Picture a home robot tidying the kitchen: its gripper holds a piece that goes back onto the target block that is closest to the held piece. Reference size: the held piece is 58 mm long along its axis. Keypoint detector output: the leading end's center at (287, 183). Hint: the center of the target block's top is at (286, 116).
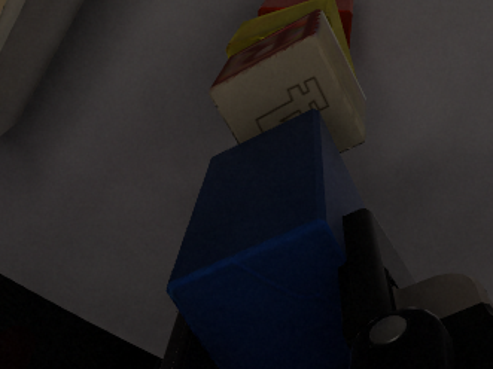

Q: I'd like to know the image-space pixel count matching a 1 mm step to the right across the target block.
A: 4.1
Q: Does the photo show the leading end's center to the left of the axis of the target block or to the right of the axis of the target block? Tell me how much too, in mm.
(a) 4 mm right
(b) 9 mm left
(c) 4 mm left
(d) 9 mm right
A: a
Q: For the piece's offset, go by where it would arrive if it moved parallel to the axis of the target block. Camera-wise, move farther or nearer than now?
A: Nearer
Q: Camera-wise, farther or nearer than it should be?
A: Farther
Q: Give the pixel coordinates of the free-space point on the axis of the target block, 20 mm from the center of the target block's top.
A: (277, 150)
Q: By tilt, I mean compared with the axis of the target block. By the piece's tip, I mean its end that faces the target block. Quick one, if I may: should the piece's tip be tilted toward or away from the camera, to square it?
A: Toward
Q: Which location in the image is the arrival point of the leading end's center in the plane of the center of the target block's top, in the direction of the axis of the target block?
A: (290, 170)
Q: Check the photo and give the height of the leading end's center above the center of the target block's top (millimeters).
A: 7
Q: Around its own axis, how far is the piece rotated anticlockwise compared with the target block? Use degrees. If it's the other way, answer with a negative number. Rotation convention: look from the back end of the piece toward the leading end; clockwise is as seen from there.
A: -1
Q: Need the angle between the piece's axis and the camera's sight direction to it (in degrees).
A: 24
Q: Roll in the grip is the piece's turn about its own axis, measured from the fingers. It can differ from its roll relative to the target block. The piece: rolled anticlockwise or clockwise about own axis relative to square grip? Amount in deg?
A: 3° clockwise
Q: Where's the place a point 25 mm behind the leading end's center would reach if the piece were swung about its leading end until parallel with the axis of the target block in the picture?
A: (275, 236)
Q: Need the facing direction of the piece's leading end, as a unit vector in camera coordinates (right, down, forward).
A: [0.08, -0.46, 0.89]
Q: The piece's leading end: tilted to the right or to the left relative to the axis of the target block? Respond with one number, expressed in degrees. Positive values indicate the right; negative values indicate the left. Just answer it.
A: -4
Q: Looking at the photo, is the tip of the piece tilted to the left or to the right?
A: To the left.
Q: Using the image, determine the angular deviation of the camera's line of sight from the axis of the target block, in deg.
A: 22
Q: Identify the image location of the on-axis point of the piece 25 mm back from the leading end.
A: (285, 230)
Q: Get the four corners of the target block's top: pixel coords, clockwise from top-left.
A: (204, 90), (313, 33), (369, 143), (263, 189)
